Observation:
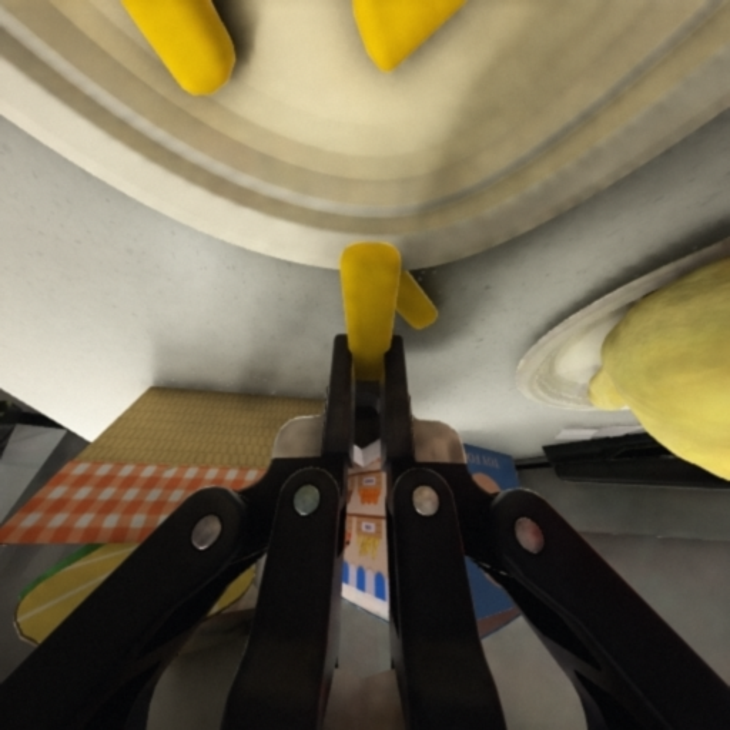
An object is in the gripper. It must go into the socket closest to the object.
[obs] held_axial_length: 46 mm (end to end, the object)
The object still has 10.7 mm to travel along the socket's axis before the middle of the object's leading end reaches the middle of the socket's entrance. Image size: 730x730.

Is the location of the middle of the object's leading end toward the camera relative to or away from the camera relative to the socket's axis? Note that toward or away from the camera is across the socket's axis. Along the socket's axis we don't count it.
Away

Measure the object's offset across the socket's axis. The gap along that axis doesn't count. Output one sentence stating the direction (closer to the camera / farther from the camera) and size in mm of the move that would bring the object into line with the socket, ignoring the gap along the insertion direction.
Move it 8 mm closer to the camera.

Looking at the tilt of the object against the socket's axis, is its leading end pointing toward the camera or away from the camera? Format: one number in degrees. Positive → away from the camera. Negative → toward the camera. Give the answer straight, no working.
-1
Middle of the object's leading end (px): [369, 372]
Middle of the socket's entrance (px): [361, 405]
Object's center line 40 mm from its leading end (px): [370, 274]
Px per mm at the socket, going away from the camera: 2.5
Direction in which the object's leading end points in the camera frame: [0.01, 0.55, 0.83]
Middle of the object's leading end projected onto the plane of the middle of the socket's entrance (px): [369, 386]
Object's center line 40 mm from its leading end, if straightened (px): [369, 277]
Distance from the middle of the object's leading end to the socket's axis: 9 mm
